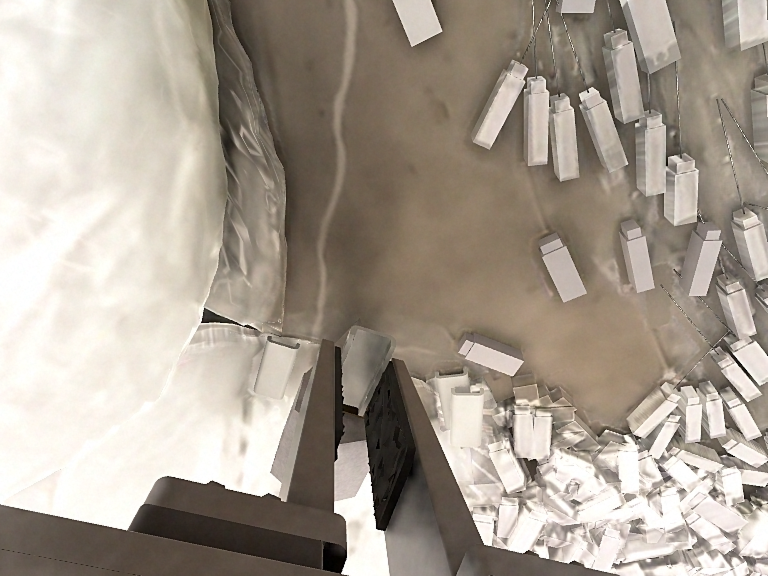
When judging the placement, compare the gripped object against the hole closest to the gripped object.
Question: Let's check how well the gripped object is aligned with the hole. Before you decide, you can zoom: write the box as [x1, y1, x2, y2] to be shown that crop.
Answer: [270, 300, 420, 450]
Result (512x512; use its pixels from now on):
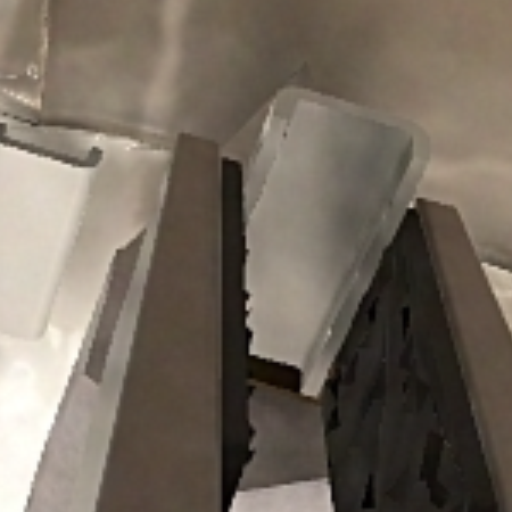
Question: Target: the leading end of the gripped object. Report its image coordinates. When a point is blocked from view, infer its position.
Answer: (248, 360)
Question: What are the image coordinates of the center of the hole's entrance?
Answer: (252, 354)
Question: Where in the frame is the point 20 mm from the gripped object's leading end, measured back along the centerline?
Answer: (312, 214)
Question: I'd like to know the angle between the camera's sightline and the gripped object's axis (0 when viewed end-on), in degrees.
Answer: 44
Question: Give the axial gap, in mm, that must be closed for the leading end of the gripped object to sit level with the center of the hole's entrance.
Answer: 3 mm
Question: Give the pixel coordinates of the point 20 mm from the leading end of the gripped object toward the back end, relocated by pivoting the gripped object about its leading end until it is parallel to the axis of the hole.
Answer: (314, 210)
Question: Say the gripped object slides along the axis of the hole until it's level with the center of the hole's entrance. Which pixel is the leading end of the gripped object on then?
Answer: (239, 379)
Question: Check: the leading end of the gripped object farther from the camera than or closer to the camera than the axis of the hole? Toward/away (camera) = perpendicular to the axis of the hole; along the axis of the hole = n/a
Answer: closer
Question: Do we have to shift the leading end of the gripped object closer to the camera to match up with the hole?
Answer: no
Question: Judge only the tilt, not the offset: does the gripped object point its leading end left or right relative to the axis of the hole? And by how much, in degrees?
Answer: 0°
